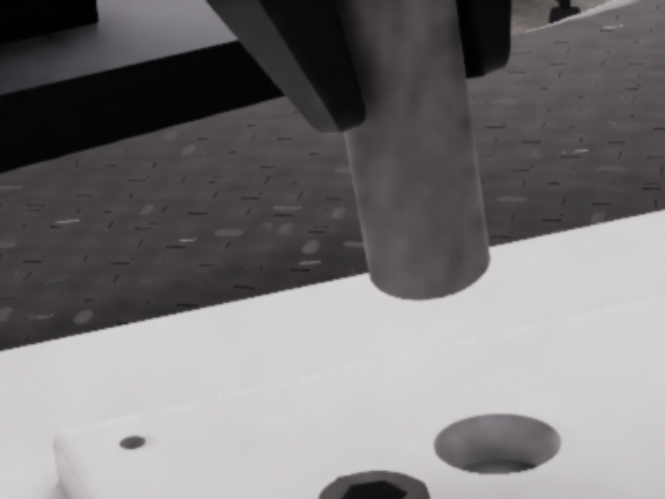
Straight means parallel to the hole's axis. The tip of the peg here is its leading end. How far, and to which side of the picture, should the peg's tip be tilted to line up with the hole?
5° to the left
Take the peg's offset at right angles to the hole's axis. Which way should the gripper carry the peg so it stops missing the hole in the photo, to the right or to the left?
It should carry it to the right.
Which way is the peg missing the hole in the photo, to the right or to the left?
It's missing it to the left.
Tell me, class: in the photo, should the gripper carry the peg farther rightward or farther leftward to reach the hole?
It should carry it farther rightward.
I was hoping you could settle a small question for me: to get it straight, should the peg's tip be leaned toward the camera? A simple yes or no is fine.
Yes
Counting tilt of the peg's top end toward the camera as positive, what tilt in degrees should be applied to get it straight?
-9°
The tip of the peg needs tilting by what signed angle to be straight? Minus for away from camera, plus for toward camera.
+9°
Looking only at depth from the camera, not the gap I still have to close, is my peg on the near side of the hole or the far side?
It's on the far side.
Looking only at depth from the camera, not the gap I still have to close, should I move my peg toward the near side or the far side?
Toward the near side.
